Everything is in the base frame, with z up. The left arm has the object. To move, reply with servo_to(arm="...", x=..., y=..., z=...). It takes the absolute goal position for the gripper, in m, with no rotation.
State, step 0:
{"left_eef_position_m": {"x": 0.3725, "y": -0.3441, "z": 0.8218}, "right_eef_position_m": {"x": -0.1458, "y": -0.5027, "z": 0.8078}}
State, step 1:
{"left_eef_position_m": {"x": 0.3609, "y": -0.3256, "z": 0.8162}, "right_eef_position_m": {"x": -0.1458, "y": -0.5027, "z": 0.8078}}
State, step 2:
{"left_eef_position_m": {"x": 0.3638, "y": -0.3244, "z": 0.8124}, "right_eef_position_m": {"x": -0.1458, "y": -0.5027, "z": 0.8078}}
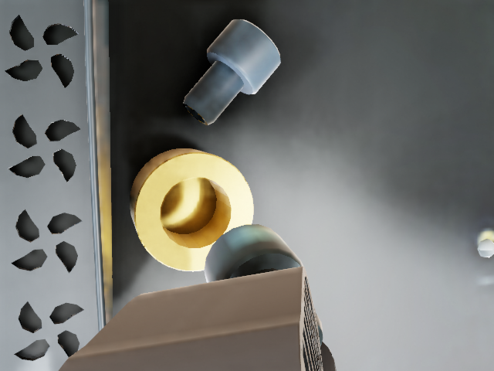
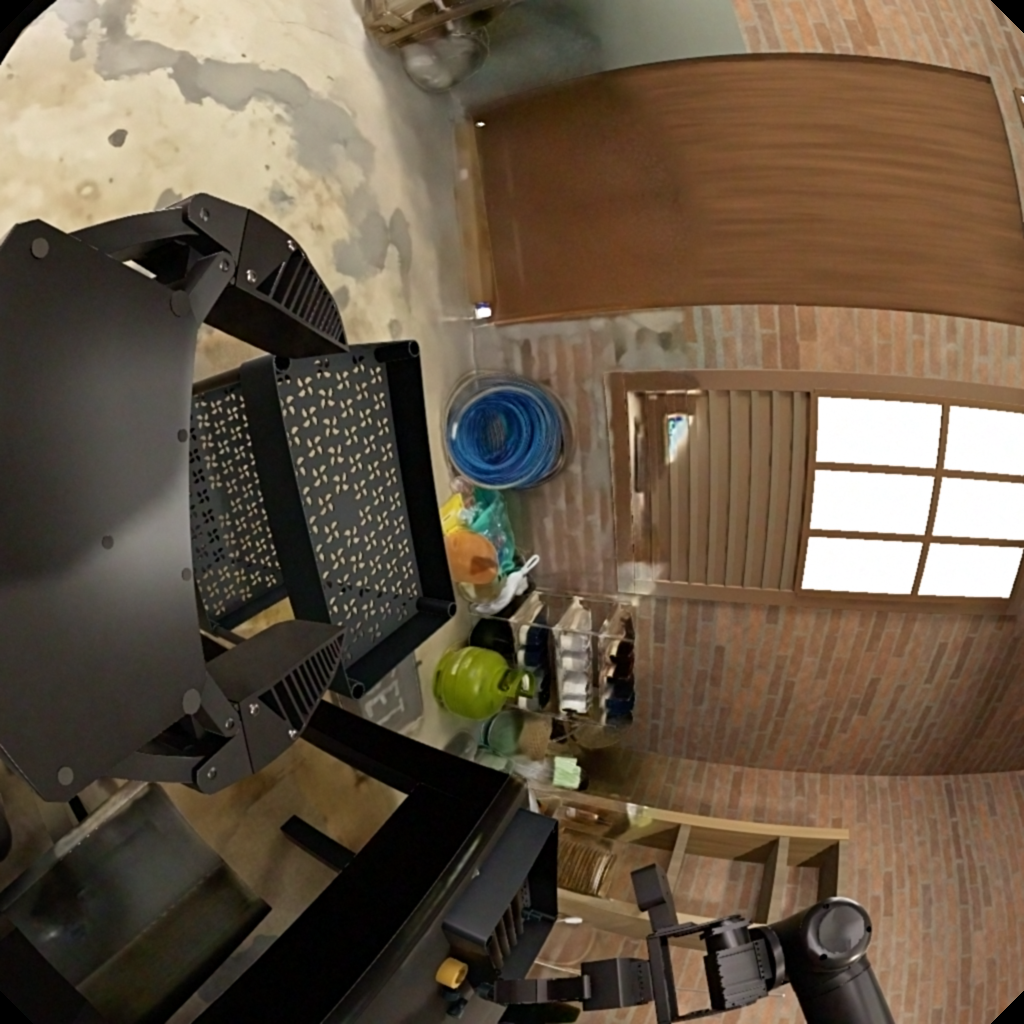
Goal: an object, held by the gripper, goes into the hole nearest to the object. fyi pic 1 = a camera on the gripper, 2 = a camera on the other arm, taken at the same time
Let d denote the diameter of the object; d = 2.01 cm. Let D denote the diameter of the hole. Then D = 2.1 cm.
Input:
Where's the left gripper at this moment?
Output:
{"x": 0.3638, "y": -0.3244, "z": 0.8124}
